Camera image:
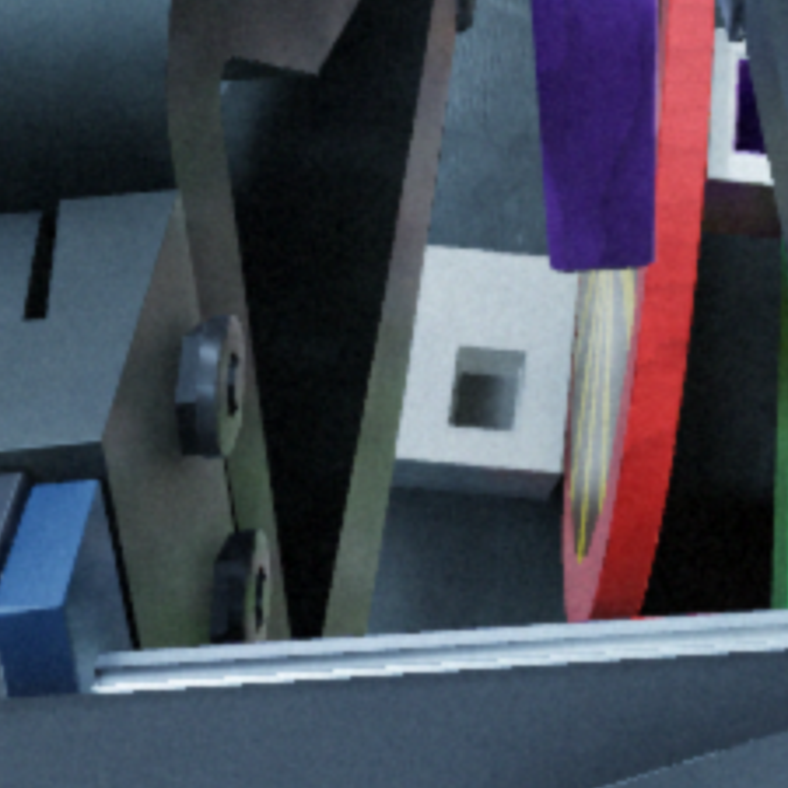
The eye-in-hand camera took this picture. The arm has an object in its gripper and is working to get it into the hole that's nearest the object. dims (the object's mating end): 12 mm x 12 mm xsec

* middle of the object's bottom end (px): [601, 232]
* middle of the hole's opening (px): [488, 388]
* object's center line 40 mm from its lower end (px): [595, 33]
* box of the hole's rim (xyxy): [447, 344, 527, 432]
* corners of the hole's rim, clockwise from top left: [457, 344], [527, 351], [519, 432], [447, 426]
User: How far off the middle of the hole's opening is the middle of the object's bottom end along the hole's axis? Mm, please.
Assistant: Unclear when looking along the axis: roughly 107 to 142 mm. A look from the side would help.
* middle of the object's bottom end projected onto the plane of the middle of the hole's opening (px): [523, 423]
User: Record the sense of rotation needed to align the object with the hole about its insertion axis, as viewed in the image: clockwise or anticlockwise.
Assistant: clockwise
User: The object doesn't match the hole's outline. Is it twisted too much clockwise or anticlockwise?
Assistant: anticlockwise
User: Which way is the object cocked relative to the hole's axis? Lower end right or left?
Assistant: right
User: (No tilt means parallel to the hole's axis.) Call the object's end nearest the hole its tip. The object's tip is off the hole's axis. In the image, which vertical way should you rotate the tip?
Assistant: Up
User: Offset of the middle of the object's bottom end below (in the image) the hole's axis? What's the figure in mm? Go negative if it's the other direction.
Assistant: 5.5
